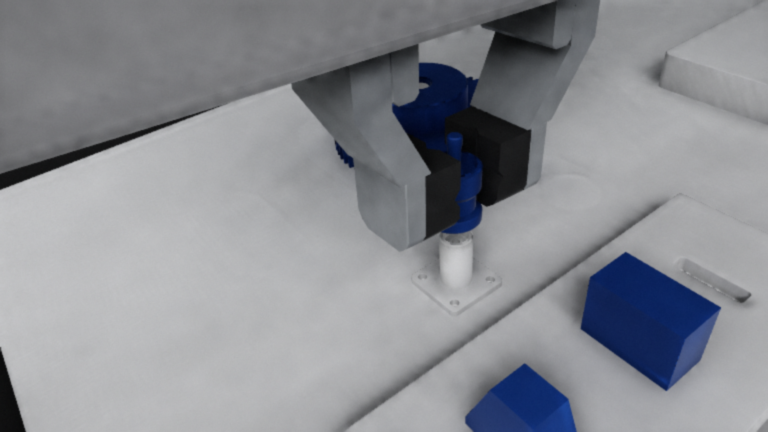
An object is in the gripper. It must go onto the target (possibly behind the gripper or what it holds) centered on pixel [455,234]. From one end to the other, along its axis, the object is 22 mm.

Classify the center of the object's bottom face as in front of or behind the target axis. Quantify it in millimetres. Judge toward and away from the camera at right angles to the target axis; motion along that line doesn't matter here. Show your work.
Bottom at (452, 217), target at (455, 234)
Gap along the axis ≈ 7.4 mm
Pushed straight on, it lands at (452, 241)
Its miss has a component of 6.4 px toward the viewer
Scale that way ≈ 2.69 px/mm
Offset = 6.4 / 2.69 = 2.4 mm
=> in front, 2.4 mm
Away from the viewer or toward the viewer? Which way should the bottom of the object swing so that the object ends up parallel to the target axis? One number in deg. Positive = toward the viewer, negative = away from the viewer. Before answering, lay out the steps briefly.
If it were straight, the object would be seen about 51° from end-on
It's seen about 54° from end-on
Its back end leans 54 - 51 = 3° away from the viewer, so its bottom points toward the viewer
=> -3
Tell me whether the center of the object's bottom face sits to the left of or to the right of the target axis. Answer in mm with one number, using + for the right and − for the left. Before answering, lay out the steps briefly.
Bottom at (452, 217), target at (455, 234)
Gap along the axis ≈ 7.4 mm
Pushed straight on, it lands at (452, 241)
Its miss has a component of 3.1 px to the left
Scale that way ≈ 4.13 px/mm
Offset = 3.1 / 4.13 = 0.8 mm
=> -0.8
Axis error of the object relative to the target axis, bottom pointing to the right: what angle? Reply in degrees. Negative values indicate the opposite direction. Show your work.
Bottom at (452, 217)
20 mm back along its center line: (454, 141)
If it were straight, that would be at (451, 144)
The difference has a component of 3.0 px to the right
At about 4.7 px/mm, that's 3.0 / 4.7 = 0.6 mm
Its back end leans asin(0.6 / 20) = 2° that way, so its bottom points to the left
=> -2
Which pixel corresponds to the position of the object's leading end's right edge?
(481, 217)
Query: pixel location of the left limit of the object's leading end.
(423, 217)
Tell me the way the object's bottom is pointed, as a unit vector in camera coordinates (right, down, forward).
[0.04, 0.81, 0.58]
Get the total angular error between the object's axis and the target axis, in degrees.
4°
